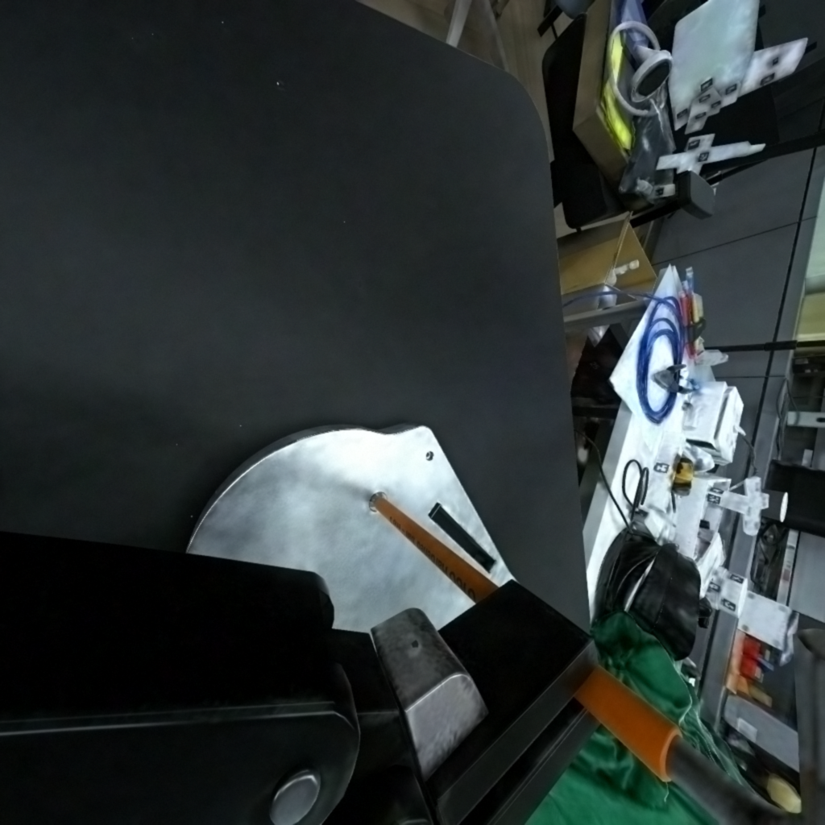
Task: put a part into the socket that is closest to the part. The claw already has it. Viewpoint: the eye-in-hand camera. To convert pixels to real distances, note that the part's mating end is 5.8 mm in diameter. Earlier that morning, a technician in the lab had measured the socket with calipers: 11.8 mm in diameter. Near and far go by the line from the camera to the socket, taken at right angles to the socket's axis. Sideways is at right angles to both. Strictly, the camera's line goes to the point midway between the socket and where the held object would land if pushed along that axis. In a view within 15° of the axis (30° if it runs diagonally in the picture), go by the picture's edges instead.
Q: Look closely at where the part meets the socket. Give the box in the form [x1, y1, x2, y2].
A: [310, 440, 410, 540]
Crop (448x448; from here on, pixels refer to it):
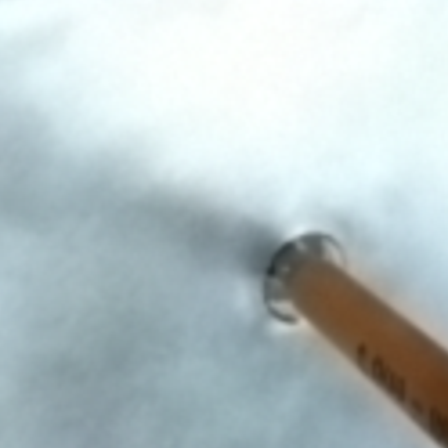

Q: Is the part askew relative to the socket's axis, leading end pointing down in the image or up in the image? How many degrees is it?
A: 0 deg

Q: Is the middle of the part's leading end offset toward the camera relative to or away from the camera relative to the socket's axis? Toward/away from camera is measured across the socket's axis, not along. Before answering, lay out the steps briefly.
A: Leading end at (288, 263), socket at (305, 278)
Gap along the axis ≈ 0.6 mm
Pushed straight in, it lands at (286, 261)
Its miss has a component of 25.7 px toward the camera
Scale that way ≈ 6.0 px/mm
Offset = 25.7 / 6.0 = 4.3 mm
Final answer: toward

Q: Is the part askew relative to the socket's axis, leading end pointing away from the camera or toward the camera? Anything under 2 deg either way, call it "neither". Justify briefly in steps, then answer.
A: Leading end at (288, 263)
30 mm back along its center line: (372, 335)
If it were straight, that would be at (392, 352)
The difference has a component of 25.2 px toward the camera
At about 6.81 px/mm, that's 25.2 / 6.81 = 3.7 mm
Its back end leans asin(3.7 / 30) = 7° that way, so its leading end points away from the camera
Final answer: away

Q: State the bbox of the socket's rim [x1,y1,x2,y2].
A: [266, 236, 343, 319]

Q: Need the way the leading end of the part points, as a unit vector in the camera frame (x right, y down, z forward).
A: [-0.46, 0.00, 0.89]
